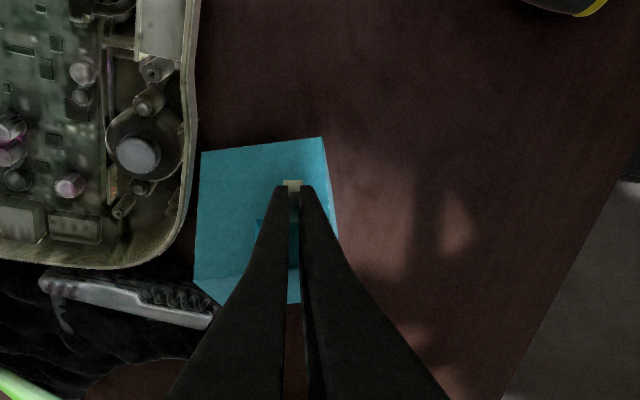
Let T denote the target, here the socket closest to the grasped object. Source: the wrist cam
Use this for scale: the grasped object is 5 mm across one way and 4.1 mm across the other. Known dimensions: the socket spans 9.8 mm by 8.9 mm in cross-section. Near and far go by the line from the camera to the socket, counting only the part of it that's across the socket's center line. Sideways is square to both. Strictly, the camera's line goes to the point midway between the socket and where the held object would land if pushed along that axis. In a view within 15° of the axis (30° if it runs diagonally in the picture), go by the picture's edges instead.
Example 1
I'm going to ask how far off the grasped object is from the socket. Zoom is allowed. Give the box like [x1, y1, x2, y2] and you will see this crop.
[210, 150, 360, 300]
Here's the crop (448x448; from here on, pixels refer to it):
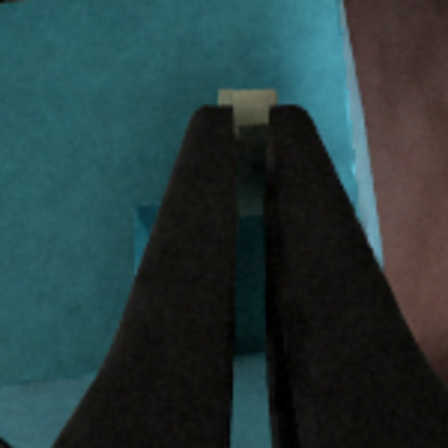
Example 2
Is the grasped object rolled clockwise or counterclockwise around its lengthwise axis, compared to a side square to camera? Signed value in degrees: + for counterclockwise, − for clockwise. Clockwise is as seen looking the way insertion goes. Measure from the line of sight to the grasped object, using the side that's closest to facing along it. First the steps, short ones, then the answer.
Across its leading end, its midline runs from (219, 204) to (270, 201)
Square to the camera, that would run from (219, 201) to (270, 204)
So it's rolled about 8° counterclockwise
Answer: 8
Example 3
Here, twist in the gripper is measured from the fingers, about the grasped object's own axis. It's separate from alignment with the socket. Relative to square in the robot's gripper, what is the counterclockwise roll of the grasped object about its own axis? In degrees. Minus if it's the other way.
4
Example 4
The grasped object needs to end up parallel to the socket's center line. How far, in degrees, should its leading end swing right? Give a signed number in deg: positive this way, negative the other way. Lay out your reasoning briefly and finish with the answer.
Leading end at (245, 203)
10 mm back along its center line: (247, 151)
If it were straight, that would be at (226, 155)
The difference has a component of 20.6 px right
At about 11.05 px/mm, that's 20.6 / 11.05 = 1.9 mm
Its tail end leans asin(1.9 / 10) = 11° that way, so its leading end points left
Answer: 11
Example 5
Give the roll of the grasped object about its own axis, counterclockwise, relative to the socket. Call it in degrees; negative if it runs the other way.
3
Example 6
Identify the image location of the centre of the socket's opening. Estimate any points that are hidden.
(183, 241)
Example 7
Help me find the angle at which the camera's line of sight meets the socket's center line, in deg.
27
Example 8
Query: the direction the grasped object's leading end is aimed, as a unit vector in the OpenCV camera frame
[-0.08, 0.50, 0.86]
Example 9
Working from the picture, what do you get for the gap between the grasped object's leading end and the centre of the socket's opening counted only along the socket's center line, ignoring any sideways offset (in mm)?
2.4
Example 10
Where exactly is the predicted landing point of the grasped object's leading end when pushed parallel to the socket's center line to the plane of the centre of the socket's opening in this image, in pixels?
(249, 213)
